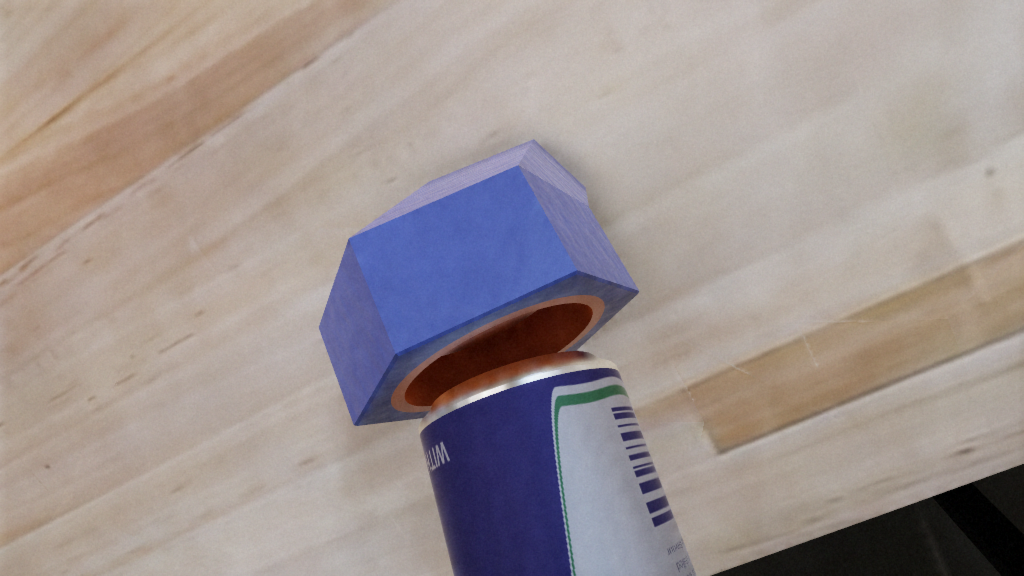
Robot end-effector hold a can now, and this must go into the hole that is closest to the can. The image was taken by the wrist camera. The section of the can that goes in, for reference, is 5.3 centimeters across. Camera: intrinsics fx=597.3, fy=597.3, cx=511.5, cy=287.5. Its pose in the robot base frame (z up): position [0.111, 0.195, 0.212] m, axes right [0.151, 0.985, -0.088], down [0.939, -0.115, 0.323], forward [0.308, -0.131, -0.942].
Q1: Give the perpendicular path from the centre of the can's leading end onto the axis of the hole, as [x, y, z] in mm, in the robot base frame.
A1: [2.3, -0.3, -2.7]
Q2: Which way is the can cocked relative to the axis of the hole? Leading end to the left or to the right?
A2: right
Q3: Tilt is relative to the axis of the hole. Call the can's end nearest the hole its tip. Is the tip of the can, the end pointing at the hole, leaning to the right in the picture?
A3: Yes
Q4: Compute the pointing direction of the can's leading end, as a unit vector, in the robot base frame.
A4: [-0.77, -0.23, -0.60]
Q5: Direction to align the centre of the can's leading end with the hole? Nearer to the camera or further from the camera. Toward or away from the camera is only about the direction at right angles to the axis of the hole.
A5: further
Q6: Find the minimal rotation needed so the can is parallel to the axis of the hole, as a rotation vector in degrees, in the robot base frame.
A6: [-5, 0, 6]
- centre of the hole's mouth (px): (501, 358)
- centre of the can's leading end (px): (514, 383)
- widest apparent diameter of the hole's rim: 206 px
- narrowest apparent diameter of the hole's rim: 55 px
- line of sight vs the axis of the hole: 75°
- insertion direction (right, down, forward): [-0.42, -0.83, 0.35]
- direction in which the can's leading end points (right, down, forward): [-0.29, -0.89, 0.36]
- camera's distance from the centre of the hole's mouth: 16.3 cm
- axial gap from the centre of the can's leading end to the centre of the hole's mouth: 8 mm
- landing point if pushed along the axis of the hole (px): (500, 354)
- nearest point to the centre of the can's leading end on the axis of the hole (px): (514, 386)
